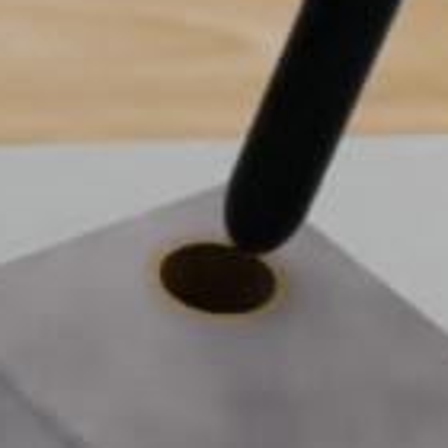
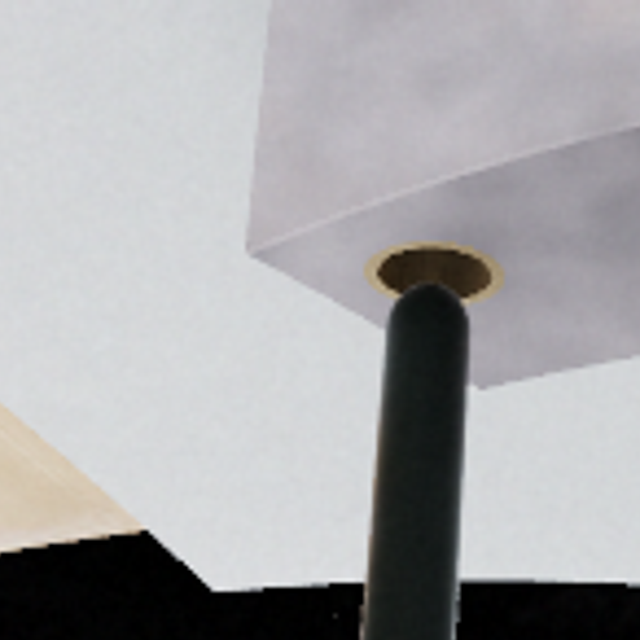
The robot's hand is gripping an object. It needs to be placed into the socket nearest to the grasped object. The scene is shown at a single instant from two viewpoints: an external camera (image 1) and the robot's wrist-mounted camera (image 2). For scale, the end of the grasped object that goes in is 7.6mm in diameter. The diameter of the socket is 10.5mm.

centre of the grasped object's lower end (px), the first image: (245, 249)
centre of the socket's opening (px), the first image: (218, 278)
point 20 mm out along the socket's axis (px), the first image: (248, 87)
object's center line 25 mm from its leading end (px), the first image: (347, 12)
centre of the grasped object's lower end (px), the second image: (430, 289)
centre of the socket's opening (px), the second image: (434, 275)
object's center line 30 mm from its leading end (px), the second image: (415, 518)
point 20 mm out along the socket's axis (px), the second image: (426, 437)
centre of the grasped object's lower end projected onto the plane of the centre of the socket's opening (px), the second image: (432, 264)
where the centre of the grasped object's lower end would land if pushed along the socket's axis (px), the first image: (241, 278)
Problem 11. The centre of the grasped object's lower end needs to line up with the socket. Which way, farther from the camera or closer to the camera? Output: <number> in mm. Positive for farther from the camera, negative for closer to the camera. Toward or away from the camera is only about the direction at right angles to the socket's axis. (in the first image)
-1
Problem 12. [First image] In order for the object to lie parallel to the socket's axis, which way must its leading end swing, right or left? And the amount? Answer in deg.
right, 11 deg
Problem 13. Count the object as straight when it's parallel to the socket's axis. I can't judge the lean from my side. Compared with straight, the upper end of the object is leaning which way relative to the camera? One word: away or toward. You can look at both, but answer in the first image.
away
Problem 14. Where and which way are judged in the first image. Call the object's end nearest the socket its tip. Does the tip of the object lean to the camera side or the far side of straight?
It leans to the camera side, by 2°.
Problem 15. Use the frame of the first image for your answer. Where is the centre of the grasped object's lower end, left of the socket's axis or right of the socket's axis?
right
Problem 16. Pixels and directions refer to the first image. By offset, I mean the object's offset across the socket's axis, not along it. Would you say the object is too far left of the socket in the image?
No
